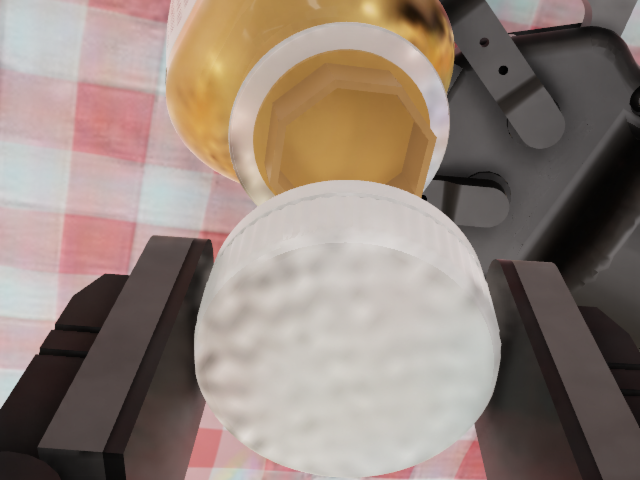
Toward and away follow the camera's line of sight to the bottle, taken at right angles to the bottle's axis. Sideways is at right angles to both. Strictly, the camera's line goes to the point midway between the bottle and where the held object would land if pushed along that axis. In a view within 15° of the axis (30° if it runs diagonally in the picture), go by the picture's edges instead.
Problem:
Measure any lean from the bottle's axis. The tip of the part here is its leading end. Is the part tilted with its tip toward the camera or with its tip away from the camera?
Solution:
It's tilted 6° with its tip away from the camera.

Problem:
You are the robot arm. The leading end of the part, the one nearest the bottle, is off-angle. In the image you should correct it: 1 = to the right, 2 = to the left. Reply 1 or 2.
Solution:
2

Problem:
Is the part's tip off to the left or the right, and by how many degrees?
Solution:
The right, 10°

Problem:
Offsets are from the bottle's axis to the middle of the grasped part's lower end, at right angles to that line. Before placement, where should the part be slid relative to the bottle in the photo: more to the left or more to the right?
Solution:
It should be slid more to the right.

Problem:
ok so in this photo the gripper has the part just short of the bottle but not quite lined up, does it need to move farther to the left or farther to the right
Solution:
farther to the right

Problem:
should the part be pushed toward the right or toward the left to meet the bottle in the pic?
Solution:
toward the right
